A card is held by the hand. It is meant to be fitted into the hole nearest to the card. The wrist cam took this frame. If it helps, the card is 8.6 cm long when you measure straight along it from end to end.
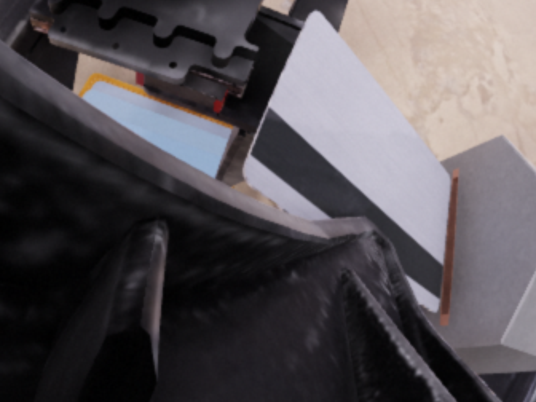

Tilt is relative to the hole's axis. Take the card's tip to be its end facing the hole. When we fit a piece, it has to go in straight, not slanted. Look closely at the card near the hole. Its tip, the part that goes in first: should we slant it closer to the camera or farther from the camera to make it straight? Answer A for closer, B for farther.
A
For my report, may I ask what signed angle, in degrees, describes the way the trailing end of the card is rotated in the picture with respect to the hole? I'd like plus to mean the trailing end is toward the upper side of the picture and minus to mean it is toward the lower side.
+9°
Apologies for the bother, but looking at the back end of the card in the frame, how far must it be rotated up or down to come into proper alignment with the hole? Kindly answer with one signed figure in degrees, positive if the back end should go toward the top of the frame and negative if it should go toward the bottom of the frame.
-9°
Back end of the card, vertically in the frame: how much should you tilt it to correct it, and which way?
9°, down
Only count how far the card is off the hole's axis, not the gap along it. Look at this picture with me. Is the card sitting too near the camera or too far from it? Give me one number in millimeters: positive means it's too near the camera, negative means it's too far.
+5 mm
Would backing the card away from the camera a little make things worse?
No
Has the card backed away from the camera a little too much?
No
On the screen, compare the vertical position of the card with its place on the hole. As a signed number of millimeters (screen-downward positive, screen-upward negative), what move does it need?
-1 mm
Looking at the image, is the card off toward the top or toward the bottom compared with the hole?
It's off toward the bottom of the image.
